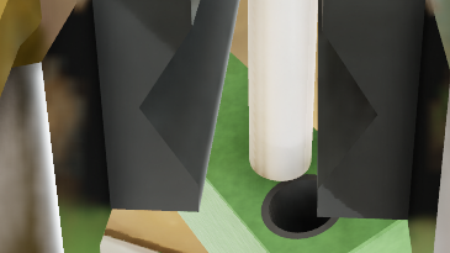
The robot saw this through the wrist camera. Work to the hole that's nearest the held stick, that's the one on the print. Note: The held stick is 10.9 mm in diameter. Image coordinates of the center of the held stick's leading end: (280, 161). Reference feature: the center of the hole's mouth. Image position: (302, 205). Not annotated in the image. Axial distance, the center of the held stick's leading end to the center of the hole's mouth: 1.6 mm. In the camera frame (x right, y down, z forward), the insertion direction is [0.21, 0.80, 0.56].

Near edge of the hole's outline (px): (309, 231)
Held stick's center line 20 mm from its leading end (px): (281, 73)
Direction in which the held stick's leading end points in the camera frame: [0.00, 0.83, 0.56]
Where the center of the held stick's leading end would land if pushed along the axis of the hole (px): (282, 167)
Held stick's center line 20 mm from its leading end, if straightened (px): (256, 76)
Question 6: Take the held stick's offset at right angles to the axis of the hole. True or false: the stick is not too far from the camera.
False
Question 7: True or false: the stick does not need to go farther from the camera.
True
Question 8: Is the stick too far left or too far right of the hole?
left
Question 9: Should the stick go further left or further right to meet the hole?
right
